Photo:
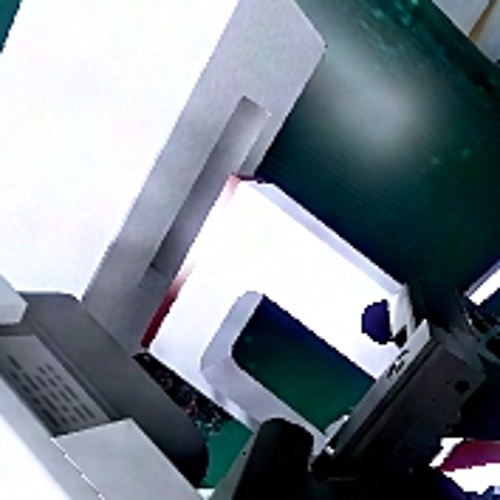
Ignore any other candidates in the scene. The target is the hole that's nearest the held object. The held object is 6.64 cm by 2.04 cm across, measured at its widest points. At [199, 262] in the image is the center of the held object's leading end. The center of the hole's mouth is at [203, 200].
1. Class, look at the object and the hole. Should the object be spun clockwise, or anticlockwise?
clockwise

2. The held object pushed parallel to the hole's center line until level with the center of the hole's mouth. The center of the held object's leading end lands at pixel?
[174, 243]

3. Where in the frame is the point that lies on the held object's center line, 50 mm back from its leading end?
[318, 357]

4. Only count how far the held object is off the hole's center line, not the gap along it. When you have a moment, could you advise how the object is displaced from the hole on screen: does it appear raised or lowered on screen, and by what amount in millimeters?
Lowered, 16.8 mm

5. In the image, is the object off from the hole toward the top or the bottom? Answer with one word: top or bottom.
bottom

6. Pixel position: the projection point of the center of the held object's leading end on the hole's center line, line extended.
[228, 220]
